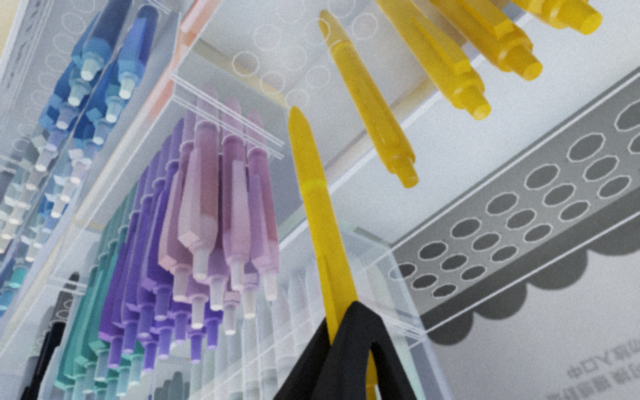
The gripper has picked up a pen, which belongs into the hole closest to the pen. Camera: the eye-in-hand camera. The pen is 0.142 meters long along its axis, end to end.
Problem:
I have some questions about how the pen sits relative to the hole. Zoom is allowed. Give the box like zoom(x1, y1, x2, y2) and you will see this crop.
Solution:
zoom(250, 60, 350, 160)
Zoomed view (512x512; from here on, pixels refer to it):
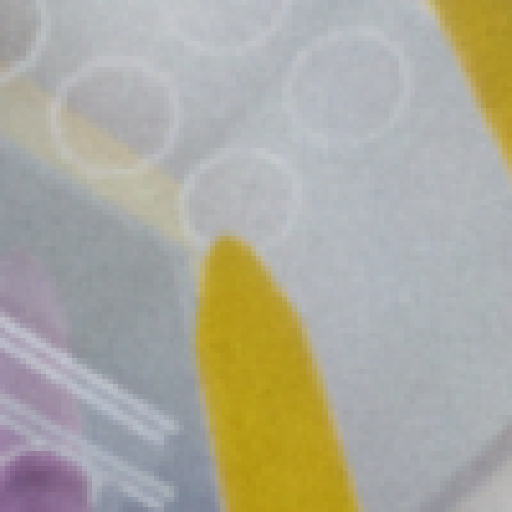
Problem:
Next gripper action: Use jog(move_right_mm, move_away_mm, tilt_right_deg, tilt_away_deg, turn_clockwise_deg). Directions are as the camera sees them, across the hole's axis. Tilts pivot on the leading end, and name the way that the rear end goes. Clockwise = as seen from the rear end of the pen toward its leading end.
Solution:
jog(2.2, 2.6, -1, -10, 0)
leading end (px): [225, 241]
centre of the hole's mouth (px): [239, 203]
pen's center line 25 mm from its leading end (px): [272, 428]
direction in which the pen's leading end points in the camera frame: [-0.21, -0.82, 0.54]
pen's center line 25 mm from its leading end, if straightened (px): [259, 394]
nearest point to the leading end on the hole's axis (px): [252, 258]
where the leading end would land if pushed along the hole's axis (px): [213, 187]
